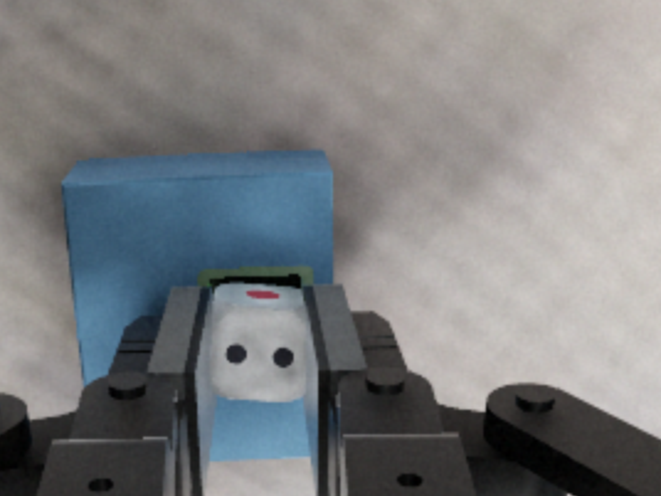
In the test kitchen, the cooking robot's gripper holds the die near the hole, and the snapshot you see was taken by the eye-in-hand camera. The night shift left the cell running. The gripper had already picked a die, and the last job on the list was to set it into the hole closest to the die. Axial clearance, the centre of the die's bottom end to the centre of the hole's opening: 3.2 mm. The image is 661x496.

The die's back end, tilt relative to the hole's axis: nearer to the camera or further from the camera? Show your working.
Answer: If it were straight, the die would be seen about 23° from end-on
It's seen about 17° from end-on
Its back end leans 23 - 17 = 6° nearer to the camera, so its leading end points further from the camera
=> Nearer
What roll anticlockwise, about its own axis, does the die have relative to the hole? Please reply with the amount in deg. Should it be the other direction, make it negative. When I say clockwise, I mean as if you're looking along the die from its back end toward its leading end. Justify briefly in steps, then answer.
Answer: Across its leading end, its midline runs from [212, 324] to [304, 331]
Matched to the hole, that would run from [212, 329] to [304, 326]
So it's rolled about 7° clockwise
=> -7
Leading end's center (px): [258, 327]
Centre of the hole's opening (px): [257, 320]
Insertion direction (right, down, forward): [-0.05, -0.36, 0.93]
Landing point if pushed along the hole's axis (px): [258, 321]
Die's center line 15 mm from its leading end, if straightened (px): [260, 363]
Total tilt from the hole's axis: 6°
